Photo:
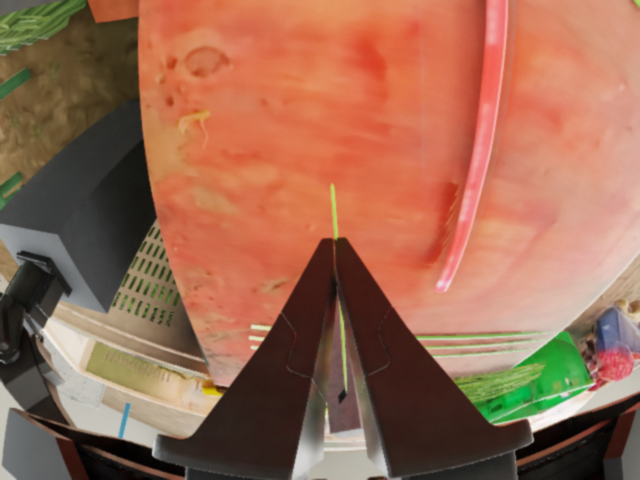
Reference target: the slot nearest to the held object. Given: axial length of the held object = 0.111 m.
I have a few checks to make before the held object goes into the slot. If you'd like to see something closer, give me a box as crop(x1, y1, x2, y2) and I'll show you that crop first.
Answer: crop(300, 330, 400, 430)
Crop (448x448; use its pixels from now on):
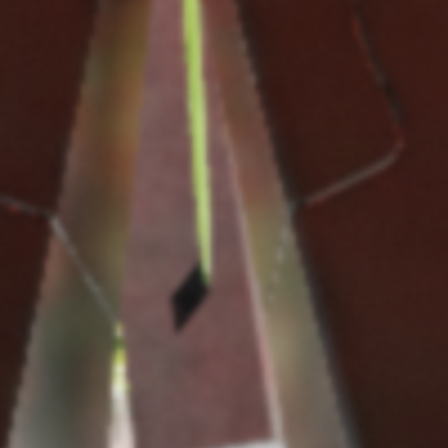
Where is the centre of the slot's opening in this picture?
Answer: (190, 295)
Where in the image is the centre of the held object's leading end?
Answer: (206, 283)
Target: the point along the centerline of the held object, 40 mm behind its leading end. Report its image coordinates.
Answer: (194, 67)
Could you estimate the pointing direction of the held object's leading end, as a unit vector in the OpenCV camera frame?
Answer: [0.09, 0.88, 0.46]
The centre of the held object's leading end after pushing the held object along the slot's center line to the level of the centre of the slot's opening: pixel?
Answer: (213, 289)
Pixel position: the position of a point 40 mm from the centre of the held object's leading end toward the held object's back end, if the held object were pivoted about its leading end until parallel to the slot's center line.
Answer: (86, 178)
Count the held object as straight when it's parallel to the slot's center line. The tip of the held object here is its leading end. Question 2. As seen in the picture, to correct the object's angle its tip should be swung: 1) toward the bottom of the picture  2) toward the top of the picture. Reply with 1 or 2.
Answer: 2
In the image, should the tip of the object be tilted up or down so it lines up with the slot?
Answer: up
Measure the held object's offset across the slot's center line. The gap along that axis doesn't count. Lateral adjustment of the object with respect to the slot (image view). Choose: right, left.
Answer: Left
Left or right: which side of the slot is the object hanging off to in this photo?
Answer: right
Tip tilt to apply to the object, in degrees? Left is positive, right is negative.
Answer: -15°
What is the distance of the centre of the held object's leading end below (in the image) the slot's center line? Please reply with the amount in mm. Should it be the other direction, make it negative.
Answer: -0.5
